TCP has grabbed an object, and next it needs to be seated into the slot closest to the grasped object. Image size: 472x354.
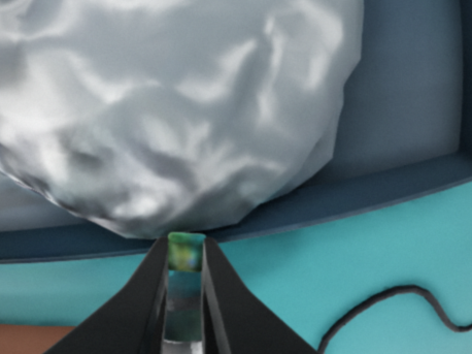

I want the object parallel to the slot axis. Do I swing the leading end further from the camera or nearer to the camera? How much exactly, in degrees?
2° nearer
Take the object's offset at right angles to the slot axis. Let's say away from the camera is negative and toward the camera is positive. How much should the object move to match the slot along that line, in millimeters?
+3.6 mm
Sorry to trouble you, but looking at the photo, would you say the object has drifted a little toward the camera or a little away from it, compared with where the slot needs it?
away
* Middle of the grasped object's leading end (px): (184, 269)
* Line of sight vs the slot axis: 44°
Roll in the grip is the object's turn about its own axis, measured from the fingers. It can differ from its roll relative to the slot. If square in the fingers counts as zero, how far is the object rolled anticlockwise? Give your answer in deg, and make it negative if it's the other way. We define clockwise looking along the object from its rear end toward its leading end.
-1
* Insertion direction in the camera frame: [0.15, 0.93, 0.33]
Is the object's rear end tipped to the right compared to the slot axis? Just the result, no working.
Yes
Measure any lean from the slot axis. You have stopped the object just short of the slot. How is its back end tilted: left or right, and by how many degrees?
Right, 11°
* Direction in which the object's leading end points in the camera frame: [-0.04, 0.94, 0.34]
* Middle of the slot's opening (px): (186, 303)
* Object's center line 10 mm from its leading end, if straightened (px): (180, 244)
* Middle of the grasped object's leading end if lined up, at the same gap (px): (182, 276)
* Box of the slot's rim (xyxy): [166, 296, 207, 311]
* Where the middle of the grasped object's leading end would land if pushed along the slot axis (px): (189, 295)
